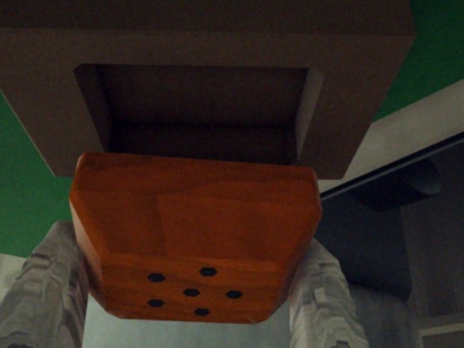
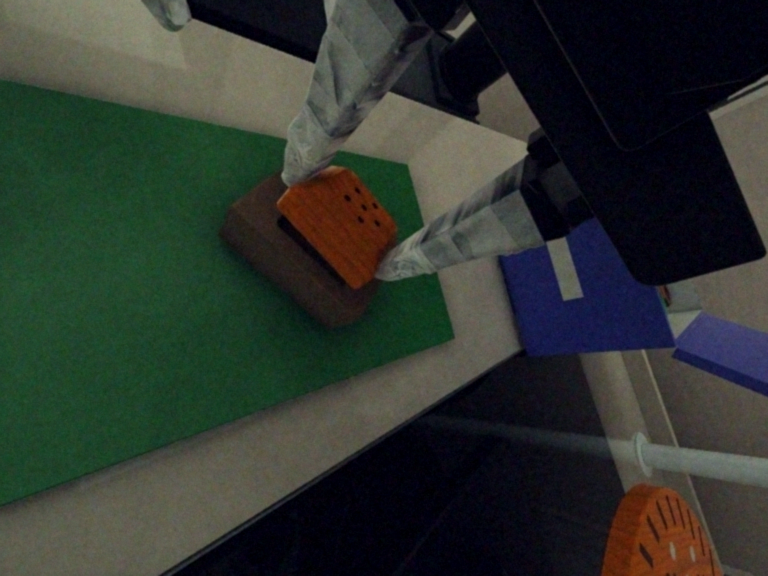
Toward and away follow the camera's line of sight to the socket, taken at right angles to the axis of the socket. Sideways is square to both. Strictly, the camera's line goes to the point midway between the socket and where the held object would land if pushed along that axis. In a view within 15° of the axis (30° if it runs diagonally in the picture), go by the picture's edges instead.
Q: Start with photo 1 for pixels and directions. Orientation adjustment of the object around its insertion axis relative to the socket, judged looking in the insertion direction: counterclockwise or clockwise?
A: counterclockwise
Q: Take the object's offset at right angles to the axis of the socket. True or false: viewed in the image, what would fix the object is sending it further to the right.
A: True
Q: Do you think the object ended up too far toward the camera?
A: No
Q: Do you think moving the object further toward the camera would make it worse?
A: No
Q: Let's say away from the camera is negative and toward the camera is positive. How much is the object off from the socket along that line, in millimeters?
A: -10.5 mm
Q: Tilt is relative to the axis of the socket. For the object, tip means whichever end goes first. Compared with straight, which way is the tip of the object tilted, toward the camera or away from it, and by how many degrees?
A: Away from the camera, 15°
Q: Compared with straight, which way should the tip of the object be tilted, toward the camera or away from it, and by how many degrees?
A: Toward the camera, 15°
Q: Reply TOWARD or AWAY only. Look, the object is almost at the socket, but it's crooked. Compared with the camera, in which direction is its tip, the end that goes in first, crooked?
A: AWAY
